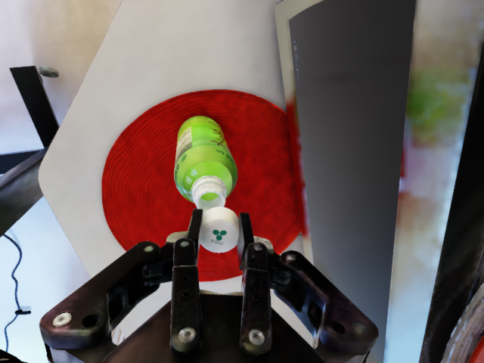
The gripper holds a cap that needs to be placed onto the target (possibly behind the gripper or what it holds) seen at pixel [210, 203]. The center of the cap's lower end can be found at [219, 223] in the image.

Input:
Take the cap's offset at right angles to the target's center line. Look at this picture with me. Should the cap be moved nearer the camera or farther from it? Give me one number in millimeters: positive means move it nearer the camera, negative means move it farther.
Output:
+2 mm
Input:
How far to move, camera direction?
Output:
2 mm toward the camera.
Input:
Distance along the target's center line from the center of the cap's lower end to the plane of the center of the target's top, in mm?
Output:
28 mm
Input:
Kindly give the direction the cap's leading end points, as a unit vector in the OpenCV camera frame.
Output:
[-0.07, -0.42, 0.91]
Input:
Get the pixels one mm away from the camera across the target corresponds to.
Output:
1.0
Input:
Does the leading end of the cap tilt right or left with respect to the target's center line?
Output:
Right
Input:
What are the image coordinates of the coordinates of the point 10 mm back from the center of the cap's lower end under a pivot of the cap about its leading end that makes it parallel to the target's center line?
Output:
[221, 230]
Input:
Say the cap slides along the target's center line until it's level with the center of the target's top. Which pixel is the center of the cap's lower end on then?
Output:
[216, 204]
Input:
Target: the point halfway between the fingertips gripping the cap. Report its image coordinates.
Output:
[220, 222]
